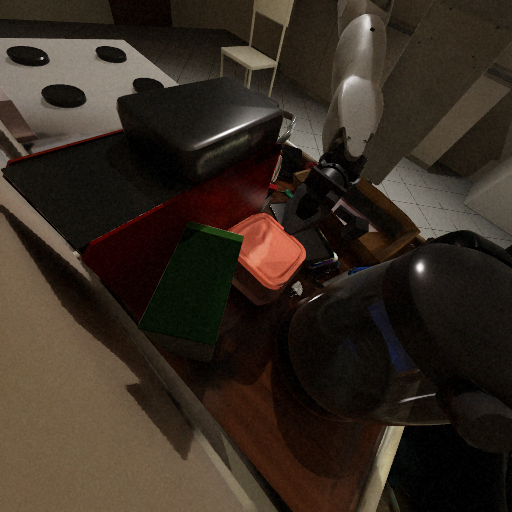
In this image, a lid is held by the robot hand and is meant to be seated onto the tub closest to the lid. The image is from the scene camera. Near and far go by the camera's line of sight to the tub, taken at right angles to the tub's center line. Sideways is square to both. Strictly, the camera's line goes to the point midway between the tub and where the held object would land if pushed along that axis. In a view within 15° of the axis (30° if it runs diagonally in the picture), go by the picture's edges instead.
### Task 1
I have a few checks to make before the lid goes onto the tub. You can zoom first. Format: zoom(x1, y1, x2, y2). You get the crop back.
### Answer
zoom(170, 180, 340, 350)
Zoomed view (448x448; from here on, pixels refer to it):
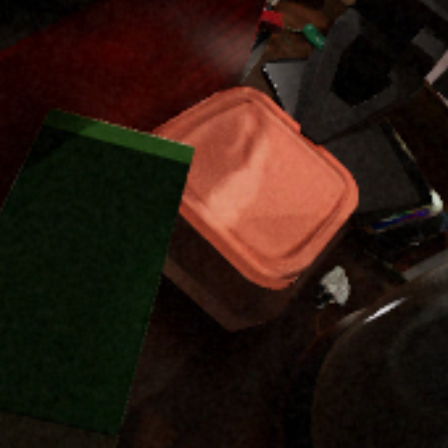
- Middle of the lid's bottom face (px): [254, 179]
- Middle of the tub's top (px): [247, 216]
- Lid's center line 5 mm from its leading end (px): [259, 173]
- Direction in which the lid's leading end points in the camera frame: [-0.42, 0.55, 0.72]
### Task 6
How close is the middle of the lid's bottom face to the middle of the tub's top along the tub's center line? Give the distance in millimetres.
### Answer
Unclear at this size: about 12 to 44 mm. A closer look would help.
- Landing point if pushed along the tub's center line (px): [247, 195]
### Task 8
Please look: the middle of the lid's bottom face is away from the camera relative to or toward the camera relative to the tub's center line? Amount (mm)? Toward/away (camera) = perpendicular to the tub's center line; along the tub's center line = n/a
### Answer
Away, 12.7 mm
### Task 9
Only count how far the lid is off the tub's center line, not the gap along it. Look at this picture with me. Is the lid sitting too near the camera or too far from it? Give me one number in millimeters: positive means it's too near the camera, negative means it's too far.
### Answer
-12.7 mm
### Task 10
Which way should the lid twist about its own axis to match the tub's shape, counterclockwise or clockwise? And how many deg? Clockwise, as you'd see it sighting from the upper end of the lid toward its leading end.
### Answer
Clockwise, 0.1 deg
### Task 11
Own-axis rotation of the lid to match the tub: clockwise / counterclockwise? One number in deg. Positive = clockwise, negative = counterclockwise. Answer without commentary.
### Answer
0.1
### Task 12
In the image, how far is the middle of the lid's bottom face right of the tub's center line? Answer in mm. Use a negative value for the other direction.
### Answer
-5.2
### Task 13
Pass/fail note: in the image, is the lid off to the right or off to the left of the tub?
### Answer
Off to the left
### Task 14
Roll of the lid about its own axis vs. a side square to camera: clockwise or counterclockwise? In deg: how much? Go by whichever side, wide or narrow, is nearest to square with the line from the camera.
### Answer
Clockwise, 7.3 deg
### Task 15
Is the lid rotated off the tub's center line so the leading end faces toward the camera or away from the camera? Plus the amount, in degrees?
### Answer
Toward, 9.8 deg
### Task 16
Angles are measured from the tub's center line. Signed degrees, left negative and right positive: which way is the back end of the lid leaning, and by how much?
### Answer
+10.0°
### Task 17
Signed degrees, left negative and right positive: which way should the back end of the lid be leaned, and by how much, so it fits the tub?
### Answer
-10.0°
